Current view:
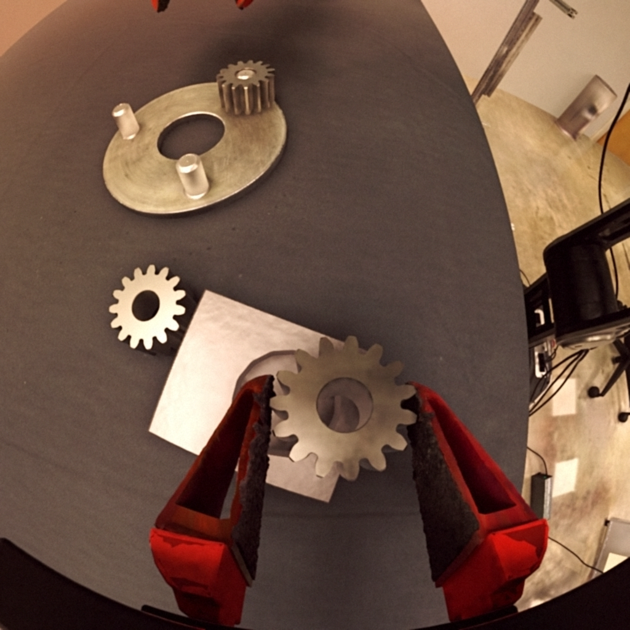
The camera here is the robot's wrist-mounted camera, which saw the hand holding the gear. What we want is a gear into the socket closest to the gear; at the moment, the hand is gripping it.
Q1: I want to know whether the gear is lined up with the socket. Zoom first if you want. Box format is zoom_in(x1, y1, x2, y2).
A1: zoom_in(200, 300, 500, 600)
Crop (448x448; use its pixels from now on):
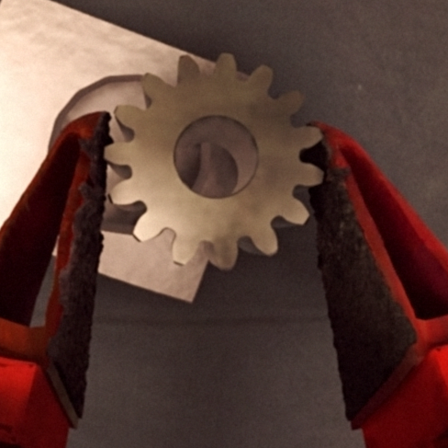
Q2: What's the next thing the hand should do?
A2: Swing the gear's rear end 5.0° right and 11.4° down in the image, pivoting on its leading end. Shift the gear 18.1 mm left and 4.2 mm up in the image. Then push it straight in.
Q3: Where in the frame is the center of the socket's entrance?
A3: (129, 154)
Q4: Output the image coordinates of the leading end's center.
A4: (206, 174)
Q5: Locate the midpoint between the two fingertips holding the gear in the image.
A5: (207, 144)
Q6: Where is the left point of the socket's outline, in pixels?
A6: (47, 152)
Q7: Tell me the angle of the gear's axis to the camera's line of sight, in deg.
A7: 8.6°
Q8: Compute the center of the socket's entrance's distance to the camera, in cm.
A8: 12.4 cm
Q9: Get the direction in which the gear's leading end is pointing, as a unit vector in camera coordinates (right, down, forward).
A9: [-0.01, 0.44, 0.90]
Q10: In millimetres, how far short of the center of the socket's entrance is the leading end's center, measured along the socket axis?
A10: Hard to tell when looking along the axis: about 7 to 20 mm. A side view would settle it.
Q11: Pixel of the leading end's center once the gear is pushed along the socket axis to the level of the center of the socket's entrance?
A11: (197, 170)
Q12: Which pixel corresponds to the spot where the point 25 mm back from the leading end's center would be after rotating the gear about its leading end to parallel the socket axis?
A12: (228, 183)
